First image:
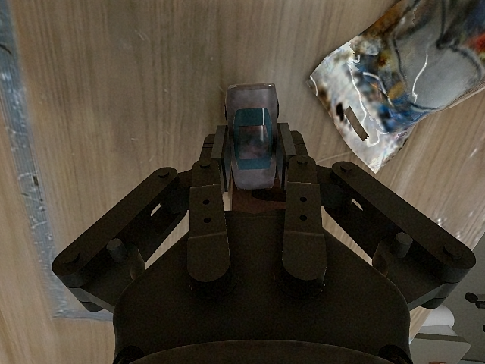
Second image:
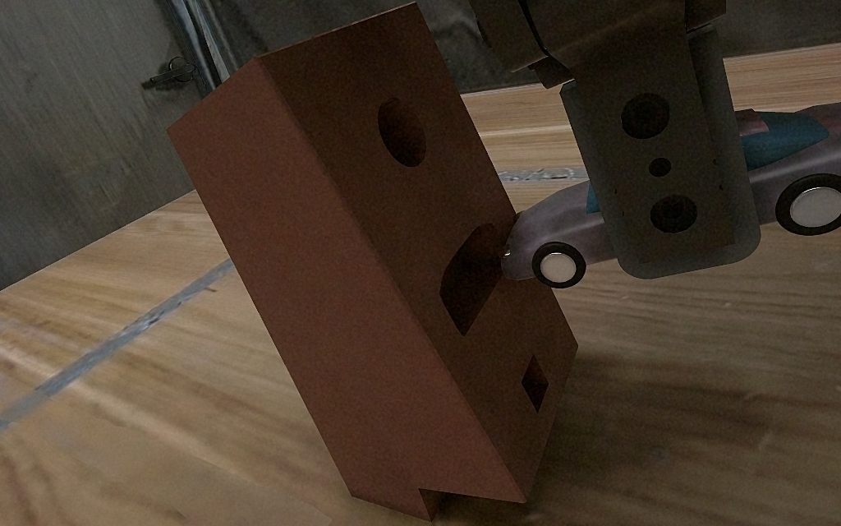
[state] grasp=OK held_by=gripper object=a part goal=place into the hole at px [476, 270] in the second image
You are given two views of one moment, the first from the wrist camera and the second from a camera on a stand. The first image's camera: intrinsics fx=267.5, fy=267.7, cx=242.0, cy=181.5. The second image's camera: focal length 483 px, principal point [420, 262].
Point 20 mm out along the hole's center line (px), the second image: [559, 253]
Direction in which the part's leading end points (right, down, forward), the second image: [-0.83, 0.24, 0.50]
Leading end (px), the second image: [506, 247]

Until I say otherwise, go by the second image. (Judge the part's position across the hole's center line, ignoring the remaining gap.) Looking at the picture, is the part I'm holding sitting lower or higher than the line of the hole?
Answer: higher

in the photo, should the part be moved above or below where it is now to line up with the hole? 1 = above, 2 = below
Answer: 2
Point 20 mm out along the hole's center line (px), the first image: [279, 171]
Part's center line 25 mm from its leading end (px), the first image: [253, 158]
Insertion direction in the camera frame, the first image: [-0.10, 0.74, 0.66]
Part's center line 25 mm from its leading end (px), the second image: [612, 218]

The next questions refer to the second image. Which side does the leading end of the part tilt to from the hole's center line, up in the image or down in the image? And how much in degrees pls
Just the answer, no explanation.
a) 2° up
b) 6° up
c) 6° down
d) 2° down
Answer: d

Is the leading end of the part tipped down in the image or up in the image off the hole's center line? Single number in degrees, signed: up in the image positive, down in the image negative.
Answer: -2
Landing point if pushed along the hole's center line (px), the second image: [500, 248]

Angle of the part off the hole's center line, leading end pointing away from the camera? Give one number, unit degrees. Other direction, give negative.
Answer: -9

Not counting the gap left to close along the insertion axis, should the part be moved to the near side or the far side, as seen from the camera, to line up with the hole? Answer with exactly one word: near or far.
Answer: near

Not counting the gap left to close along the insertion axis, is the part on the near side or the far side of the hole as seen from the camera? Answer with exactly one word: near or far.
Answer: far
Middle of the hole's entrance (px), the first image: [273, 193]
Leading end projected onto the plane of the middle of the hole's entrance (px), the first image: [254, 190]
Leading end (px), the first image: [254, 188]
